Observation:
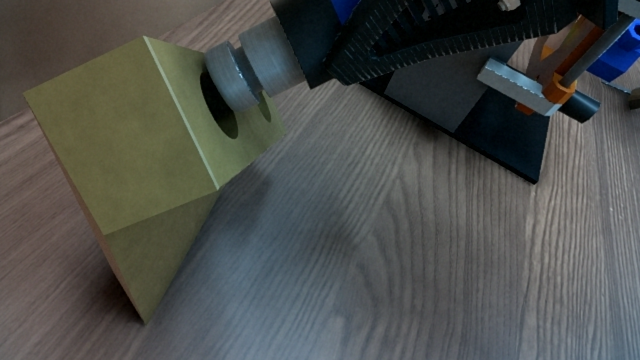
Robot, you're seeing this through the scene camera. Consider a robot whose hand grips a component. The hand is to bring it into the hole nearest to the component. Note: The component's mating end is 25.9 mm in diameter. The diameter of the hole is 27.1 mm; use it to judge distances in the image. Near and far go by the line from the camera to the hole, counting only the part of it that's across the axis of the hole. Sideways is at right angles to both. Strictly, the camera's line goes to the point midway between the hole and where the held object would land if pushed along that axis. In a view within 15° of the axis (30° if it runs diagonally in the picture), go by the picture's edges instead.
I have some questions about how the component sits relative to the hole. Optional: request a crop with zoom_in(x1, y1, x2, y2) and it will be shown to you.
zoom_in(140, 0, 430, 290)
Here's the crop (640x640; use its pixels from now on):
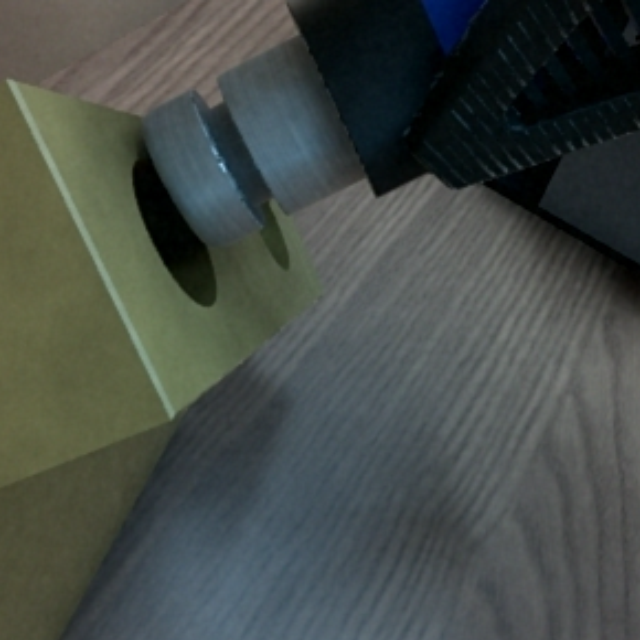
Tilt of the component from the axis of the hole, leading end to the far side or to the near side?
near side
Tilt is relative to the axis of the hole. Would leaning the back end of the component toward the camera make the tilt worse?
No
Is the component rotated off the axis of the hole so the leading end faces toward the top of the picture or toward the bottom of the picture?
down
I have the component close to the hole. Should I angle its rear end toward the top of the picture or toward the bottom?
Bottom
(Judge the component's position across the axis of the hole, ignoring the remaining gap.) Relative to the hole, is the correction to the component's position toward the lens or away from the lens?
Toward the lens
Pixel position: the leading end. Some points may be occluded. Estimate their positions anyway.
(179,185)
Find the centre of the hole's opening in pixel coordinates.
(177,234)
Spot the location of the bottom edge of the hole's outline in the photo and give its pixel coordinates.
(213,305)
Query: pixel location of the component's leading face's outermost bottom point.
(215,251)
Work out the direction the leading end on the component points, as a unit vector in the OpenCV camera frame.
[-0.90, 0.43, 0.07]
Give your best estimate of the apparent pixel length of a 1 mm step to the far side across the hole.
1.8
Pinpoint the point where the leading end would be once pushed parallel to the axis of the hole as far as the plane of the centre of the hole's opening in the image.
(167,190)
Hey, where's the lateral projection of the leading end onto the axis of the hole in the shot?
(189,228)
